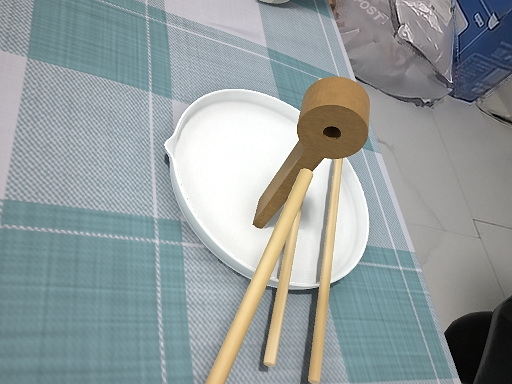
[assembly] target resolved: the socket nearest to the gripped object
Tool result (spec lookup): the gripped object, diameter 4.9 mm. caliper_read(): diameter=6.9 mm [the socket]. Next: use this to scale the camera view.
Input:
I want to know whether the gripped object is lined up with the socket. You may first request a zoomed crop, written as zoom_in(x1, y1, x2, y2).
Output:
zoom_in(240, 60, 390, 210)
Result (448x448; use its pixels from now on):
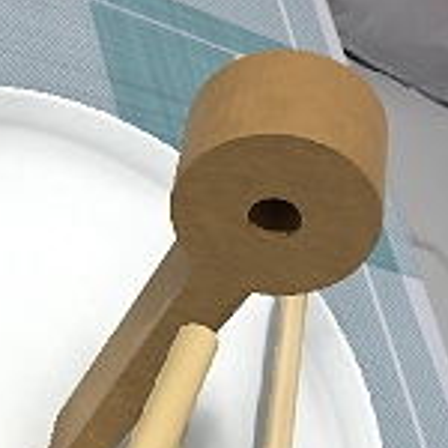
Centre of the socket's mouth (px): (274, 219)
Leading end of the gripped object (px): (200, 334)
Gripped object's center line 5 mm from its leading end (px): (185, 368)
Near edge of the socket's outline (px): (278, 198)
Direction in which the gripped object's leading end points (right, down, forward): [0.39, -0.80, 0.45]
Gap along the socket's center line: 26.2 mm
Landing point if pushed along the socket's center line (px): (226, 193)
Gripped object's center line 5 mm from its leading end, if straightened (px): (195, 365)

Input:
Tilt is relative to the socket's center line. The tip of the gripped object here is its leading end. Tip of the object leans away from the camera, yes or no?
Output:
No

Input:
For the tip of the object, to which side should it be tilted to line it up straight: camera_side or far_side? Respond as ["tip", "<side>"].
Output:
["tip", "far_side"]

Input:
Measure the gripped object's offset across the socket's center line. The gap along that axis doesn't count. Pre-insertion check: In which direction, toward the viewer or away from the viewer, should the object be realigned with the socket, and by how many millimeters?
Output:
Away from the viewer, 3.1 mm

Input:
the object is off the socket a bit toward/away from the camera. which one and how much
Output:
toward, 3.1 mm

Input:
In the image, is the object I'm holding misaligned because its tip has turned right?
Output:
Yes

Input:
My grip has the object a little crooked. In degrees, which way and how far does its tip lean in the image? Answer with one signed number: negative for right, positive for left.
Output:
-12°
